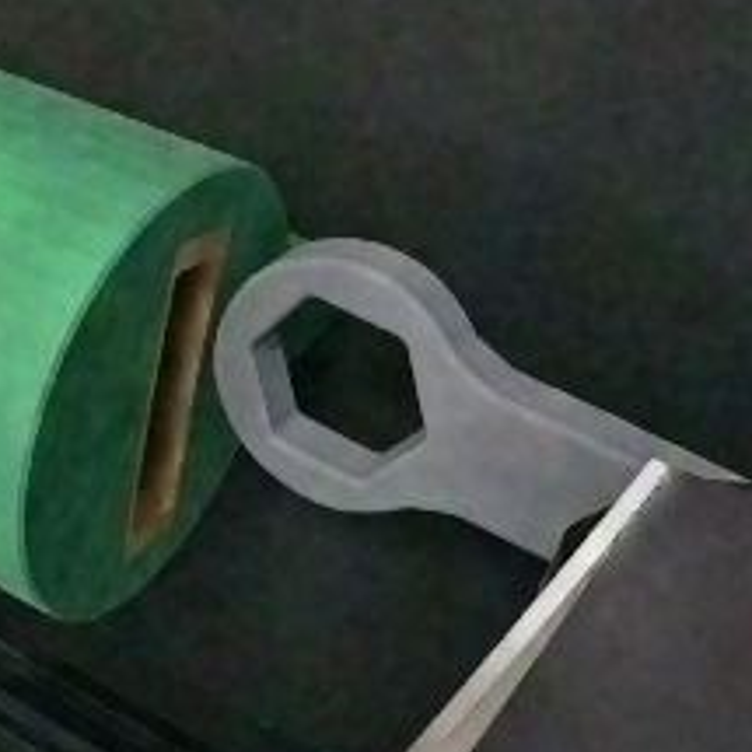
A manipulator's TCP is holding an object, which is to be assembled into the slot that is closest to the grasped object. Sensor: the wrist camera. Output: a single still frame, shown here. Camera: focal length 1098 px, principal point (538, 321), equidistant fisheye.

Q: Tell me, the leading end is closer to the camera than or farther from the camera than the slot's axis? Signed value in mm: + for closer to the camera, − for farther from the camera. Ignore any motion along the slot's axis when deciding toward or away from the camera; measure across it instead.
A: -4
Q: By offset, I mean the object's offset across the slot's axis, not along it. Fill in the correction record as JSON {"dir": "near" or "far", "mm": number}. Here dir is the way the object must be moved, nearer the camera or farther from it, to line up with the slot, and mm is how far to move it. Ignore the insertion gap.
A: {"dir": "near", "mm": 4}
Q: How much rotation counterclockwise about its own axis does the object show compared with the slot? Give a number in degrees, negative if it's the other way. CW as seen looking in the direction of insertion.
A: 6.7
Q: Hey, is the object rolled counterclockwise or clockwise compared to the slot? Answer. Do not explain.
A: Counterclockwise
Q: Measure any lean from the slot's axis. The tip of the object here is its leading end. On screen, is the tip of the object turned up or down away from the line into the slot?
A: up
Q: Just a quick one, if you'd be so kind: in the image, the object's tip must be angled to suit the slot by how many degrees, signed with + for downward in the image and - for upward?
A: +2.8°
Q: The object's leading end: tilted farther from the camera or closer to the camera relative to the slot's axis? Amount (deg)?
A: 1.6° closer
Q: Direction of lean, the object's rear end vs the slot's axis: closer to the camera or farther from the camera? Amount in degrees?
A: 1.6° farther
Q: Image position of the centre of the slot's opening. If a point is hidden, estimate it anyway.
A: (172, 400)
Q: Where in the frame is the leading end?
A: (230, 324)
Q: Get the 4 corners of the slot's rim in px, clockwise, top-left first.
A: (176, 273), (222, 253), (172, 505), (129, 539)
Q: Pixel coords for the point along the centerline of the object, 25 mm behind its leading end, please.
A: (386, 400)
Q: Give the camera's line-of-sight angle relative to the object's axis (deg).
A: 69.5
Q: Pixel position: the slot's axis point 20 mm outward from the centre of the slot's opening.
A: (300, 458)
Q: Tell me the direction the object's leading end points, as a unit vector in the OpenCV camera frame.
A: [-0.91, -0.41, 0.10]
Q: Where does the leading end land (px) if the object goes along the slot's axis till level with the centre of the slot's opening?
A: (219, 319)
